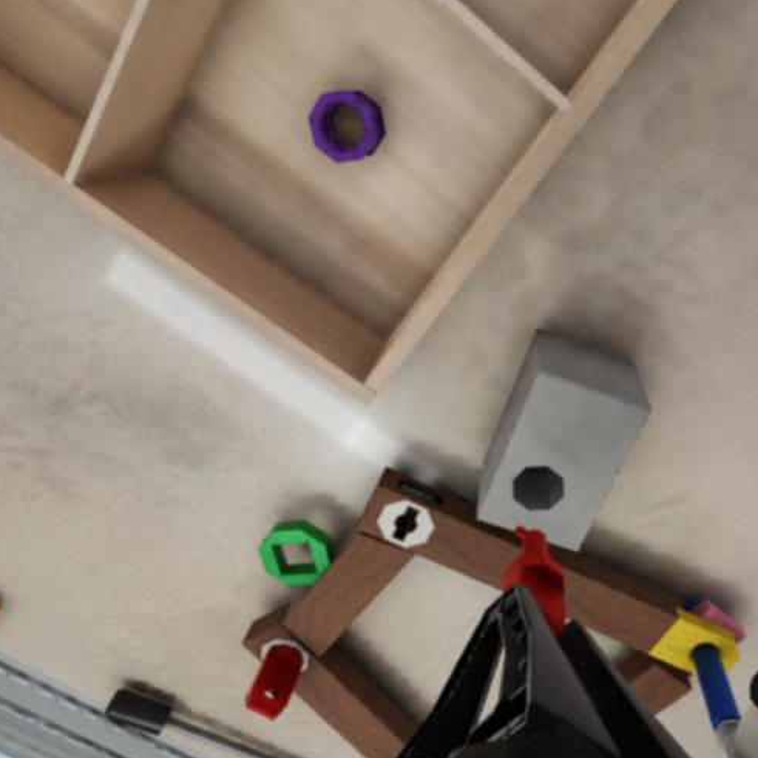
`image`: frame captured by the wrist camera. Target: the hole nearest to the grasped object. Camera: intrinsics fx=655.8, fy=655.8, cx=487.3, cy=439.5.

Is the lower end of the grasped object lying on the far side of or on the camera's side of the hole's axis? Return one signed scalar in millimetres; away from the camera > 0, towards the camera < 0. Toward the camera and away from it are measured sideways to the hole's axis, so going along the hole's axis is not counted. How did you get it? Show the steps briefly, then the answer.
Leading end at (534, 536), hole at (538, 488)
Gap along the axis ≈ 27.9 mm
Pushed straight in, it lands at (533, 492)
Its miss has a component of 3.8 px away from the camera
Scale that way ≈ 2.26 px/mm
Offset = 3.8 / 2.26 = 1.7 mm
Answer: +1.7
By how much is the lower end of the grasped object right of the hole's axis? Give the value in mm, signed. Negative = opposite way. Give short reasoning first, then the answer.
Leading end at (534, 536), hole at (538, 488)
Gap along the axis ≈ 27.9 mm
Pushed straight in, it lands at (533, 492)
Its miss has a component of 4.1 px left
Scale that way ≈ 2.67 px/mm
Offset = 4.1 / 2.67 = 1.5 mm
Answer: -1.5
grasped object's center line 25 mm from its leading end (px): (534, 585)
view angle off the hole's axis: 32°
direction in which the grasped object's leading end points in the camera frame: [0.07, -0.46, 0.88]
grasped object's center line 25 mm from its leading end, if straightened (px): (535, 585)
